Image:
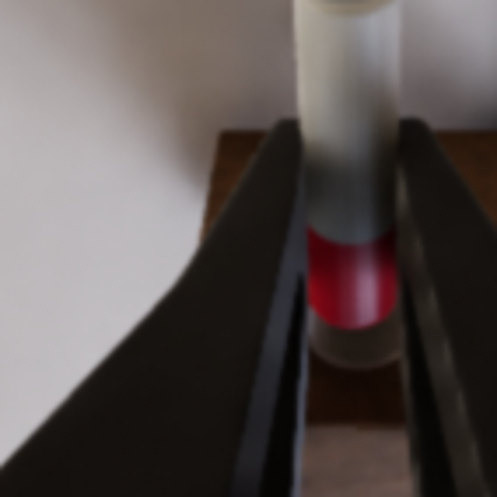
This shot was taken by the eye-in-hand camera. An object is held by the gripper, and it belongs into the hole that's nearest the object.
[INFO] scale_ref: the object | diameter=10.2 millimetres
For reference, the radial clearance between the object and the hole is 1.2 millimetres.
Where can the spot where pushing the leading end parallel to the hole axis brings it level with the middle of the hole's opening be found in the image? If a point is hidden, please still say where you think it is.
[353, 329]
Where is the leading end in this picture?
[352, 302]
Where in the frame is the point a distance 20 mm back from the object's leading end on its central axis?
[350, 172]
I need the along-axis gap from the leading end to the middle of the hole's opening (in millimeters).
4.7
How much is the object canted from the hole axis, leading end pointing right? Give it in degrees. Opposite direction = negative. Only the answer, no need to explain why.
0
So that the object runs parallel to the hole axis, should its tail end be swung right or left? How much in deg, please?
0°
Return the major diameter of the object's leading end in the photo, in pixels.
85
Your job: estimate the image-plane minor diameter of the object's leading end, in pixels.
68
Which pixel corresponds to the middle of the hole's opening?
[358, 319]
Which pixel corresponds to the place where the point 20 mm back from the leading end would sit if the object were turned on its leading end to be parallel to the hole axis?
[351, 171]
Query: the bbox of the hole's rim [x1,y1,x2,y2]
[306, 278, 411, 364]
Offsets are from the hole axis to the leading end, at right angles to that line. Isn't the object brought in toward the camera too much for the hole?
Yes
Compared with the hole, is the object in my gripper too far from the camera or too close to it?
It's too close to the camera.
